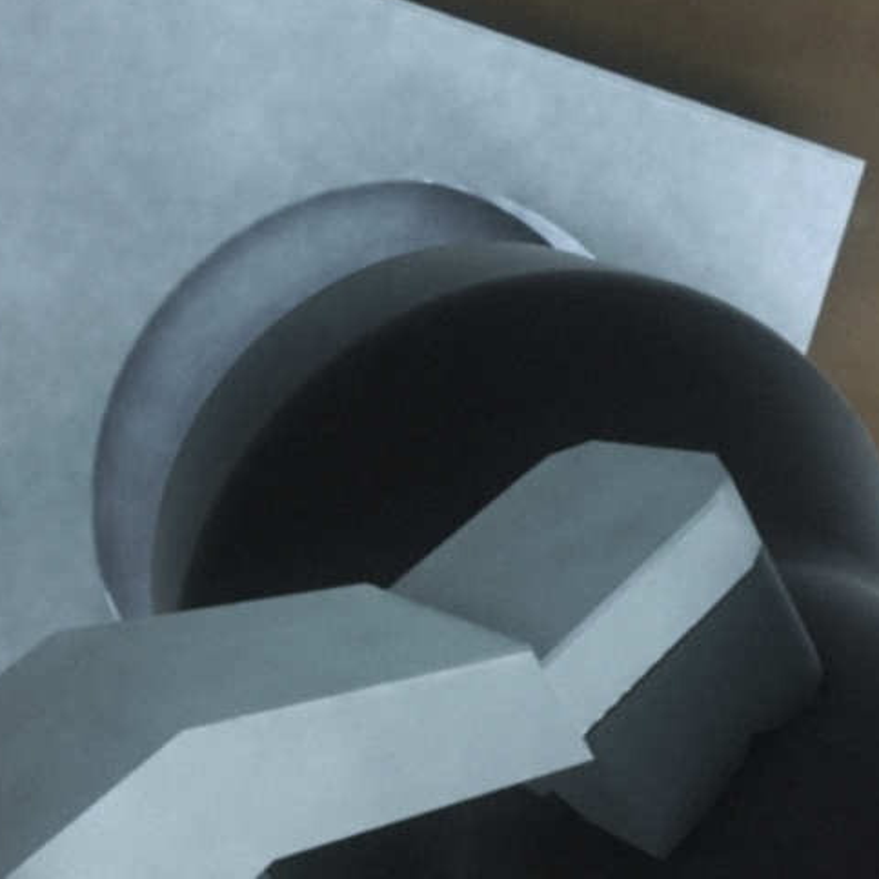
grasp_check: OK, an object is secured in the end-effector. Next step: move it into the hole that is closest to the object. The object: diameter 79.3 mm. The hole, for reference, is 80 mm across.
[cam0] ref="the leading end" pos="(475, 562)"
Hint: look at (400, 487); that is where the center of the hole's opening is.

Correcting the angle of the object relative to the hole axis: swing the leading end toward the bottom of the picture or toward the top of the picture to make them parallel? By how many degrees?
Down, 1°
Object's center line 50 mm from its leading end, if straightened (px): (691, 744)
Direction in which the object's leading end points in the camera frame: [-0.22, -0.19, 0.96]
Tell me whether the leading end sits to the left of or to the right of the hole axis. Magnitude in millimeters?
Right, 5.2 mm
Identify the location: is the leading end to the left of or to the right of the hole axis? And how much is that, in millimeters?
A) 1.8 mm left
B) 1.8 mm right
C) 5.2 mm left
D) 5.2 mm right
D
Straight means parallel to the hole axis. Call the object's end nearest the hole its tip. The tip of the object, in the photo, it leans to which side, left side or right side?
right
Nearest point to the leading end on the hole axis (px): (436, 516)
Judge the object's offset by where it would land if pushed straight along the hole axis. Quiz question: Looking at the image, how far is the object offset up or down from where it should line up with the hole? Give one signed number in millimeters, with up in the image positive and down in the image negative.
-6.3 mm
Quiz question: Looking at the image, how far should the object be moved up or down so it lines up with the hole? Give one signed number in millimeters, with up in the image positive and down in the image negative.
+6.3 mm
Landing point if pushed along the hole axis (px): (437, 530)
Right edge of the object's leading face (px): (767, 541)
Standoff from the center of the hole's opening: 13.7 mm
